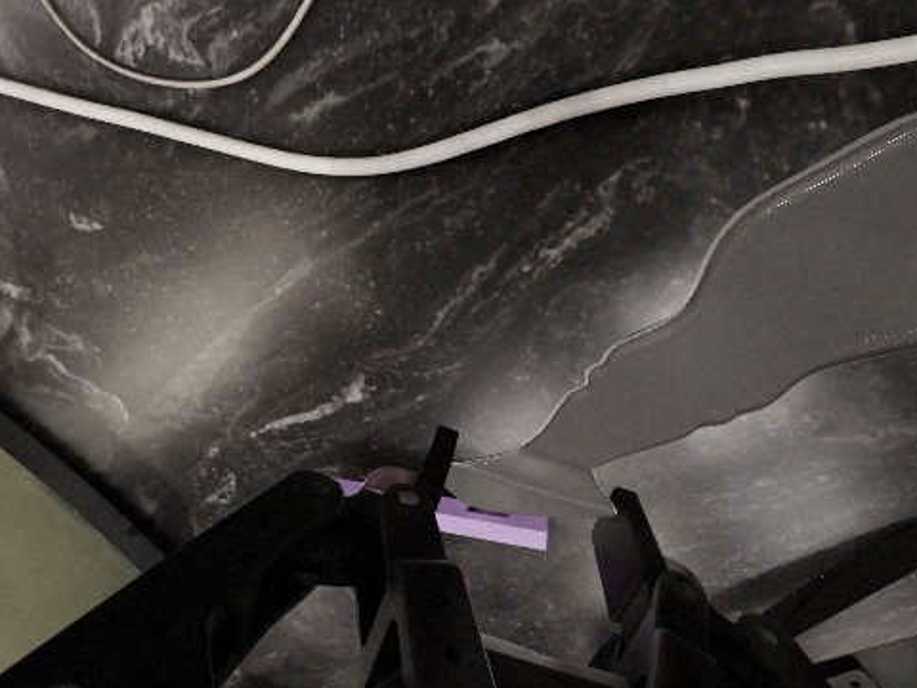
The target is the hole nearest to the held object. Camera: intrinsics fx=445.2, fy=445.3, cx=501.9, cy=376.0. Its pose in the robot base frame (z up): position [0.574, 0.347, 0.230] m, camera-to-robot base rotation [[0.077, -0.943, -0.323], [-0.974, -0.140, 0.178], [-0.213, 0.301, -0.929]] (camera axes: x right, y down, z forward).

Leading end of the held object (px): (478, 507)
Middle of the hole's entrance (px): (487, 512)
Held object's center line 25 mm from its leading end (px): (486, 501)
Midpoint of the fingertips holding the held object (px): (527, 478)
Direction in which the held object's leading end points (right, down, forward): [-0.22, 0.38, 0.90]
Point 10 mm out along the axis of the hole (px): (486, 505)
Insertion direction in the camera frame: [0.05, 0.62, 0.78]
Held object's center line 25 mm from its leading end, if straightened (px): (473, 488)
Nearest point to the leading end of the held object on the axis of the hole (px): (487, 509)
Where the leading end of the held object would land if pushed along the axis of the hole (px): (478, 509)

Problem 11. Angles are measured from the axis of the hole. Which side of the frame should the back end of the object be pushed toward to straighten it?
Left

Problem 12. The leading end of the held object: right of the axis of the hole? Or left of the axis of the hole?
Left

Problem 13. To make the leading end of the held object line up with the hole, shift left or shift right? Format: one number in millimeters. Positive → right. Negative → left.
4

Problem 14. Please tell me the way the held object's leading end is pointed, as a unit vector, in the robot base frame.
[-0.67, 0.32, -0.67]

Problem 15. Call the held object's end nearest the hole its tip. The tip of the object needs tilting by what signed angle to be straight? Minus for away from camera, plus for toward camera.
+19°

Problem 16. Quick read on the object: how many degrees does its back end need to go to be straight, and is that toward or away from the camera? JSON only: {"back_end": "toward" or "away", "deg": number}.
{"back_end": "away", "deg": 19}

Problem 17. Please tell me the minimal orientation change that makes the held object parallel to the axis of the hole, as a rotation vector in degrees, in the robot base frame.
[-10, 11, 16]

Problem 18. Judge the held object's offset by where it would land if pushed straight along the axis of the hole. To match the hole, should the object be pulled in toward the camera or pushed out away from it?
Pulled in

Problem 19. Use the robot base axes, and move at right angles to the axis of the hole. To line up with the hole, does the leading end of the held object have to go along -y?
Yes
